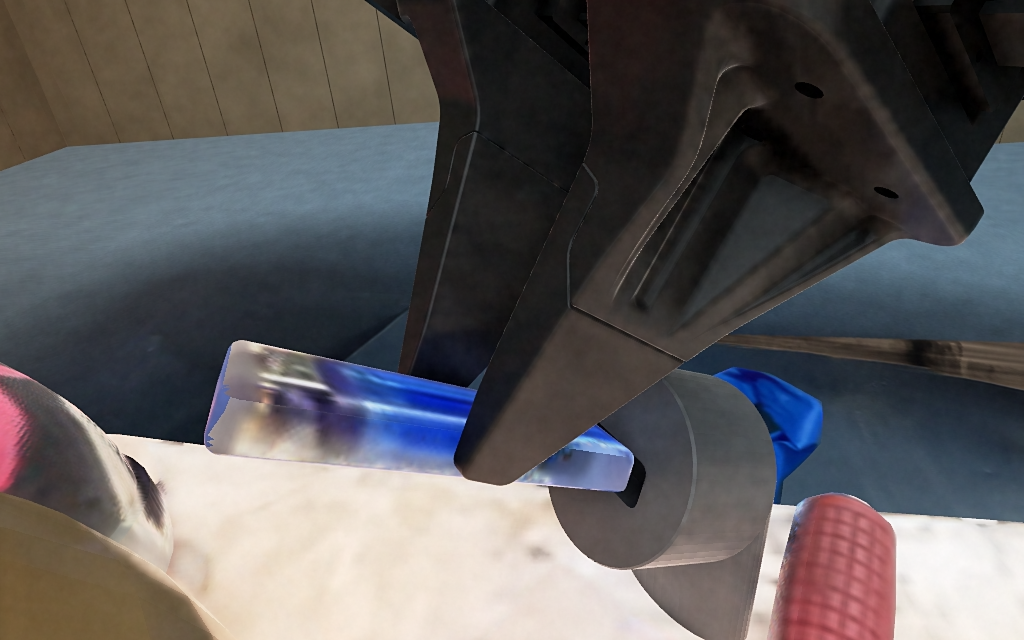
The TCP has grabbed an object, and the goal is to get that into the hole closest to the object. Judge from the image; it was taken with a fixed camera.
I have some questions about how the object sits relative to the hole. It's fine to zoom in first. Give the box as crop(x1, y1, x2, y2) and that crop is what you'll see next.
crop(160, 80, 690, 610)
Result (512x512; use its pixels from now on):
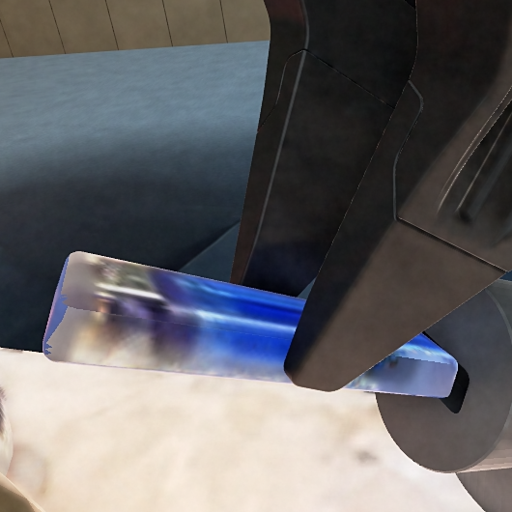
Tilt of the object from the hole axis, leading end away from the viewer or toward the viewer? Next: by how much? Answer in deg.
Away, 4°
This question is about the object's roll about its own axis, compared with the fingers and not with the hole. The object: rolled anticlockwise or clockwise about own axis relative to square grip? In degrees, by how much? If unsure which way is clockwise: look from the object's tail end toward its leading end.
Anticlockwise, 2°
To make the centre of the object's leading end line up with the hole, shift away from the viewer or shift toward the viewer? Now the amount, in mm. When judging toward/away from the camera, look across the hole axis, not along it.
Toward, 0.2 mm
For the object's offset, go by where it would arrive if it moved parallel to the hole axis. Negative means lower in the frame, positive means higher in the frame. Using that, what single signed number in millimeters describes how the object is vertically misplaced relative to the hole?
+2.0 mm
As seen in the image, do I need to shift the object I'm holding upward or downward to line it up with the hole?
downward
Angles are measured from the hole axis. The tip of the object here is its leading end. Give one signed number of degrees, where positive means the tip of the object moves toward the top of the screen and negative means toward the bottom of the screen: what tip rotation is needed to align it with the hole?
3
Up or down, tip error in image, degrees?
Down 3°
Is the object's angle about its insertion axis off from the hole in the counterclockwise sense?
Yes.
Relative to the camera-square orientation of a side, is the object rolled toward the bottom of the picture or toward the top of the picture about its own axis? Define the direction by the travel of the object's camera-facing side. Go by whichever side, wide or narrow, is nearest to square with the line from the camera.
Down
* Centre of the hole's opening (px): (434, 367)
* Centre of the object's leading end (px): (427, 357)
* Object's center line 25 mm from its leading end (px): (345, 344)
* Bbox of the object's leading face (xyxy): [397, 323, 461, 396]
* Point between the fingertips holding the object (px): (283, 349)
